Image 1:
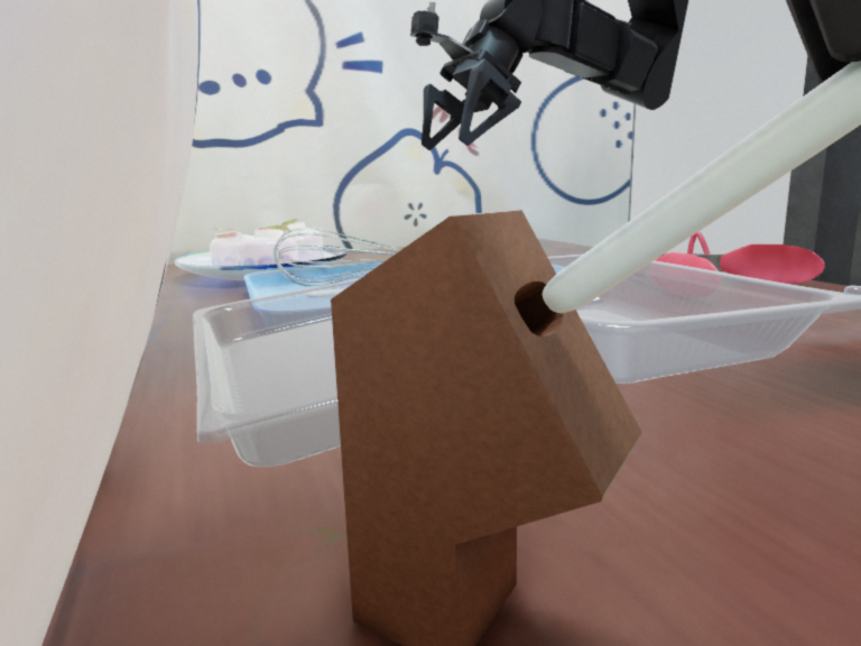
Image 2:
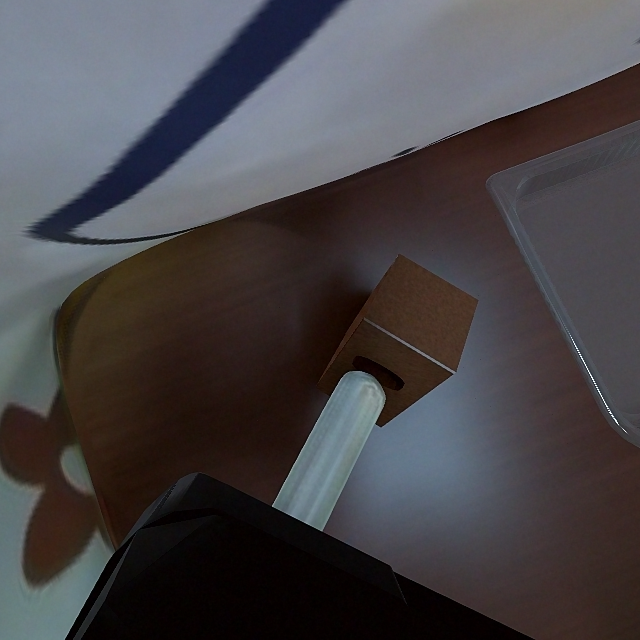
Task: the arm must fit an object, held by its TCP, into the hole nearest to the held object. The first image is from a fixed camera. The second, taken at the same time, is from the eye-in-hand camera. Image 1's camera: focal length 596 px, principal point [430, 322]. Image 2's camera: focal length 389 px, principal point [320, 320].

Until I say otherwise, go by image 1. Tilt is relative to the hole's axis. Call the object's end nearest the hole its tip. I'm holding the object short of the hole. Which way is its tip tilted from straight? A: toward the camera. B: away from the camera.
B
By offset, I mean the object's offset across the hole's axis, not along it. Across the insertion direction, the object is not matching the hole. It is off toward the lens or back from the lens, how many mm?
Toward the lens, 1.9 mm.
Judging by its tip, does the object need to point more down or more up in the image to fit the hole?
up
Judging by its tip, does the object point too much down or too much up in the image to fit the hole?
down
